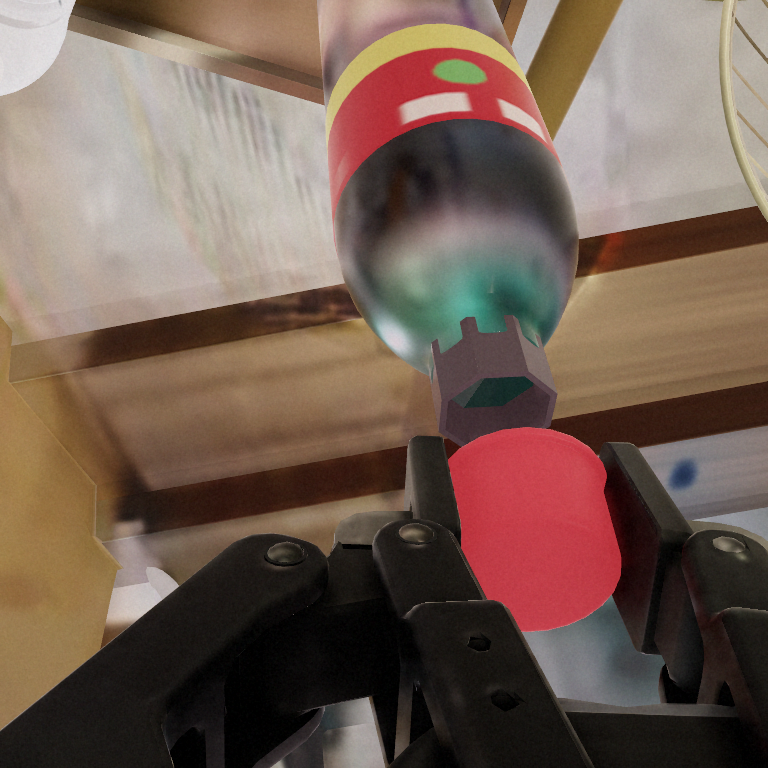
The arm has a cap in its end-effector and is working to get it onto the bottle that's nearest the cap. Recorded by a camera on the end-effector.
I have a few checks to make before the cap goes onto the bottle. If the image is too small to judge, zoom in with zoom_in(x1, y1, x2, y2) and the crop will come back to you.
zoom_in(320, 290, 710, 680)
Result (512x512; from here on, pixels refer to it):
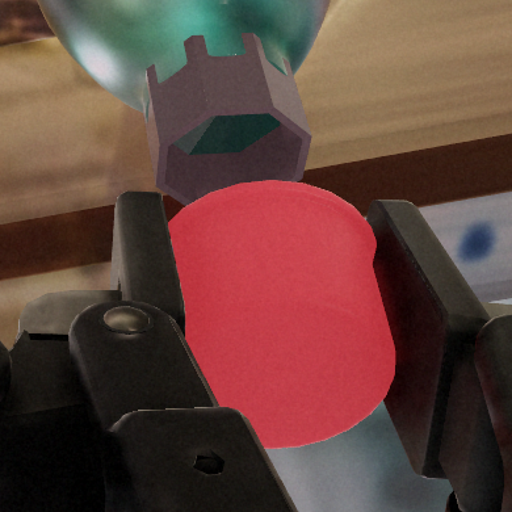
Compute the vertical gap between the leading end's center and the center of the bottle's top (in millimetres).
24
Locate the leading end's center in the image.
(262, 266)
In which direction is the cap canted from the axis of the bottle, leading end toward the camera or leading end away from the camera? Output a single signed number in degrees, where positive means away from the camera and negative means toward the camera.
9
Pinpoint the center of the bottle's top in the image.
(232, 162)
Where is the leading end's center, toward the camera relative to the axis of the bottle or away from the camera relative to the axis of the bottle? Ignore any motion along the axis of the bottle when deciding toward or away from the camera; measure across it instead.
toward
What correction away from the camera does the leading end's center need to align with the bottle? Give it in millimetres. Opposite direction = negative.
4
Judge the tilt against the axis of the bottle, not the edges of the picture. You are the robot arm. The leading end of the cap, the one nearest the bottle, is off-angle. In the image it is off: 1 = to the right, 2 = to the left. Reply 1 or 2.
1
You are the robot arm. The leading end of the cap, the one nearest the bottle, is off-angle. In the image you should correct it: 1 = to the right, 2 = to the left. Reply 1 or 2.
2
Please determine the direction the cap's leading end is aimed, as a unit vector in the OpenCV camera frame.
[0.01, -0.60, 0.80]
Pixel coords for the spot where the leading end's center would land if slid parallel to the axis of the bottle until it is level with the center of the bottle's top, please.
(231, 146)
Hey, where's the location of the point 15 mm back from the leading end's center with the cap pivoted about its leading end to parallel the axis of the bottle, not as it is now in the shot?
(284, 355)
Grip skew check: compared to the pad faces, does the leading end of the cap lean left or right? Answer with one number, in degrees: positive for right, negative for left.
0
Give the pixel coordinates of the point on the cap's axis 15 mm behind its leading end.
(275, 346)
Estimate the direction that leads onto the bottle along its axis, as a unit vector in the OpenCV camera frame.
[-0.09, -0.71, 0.70]
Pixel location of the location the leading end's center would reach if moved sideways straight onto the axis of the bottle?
(262, 283)
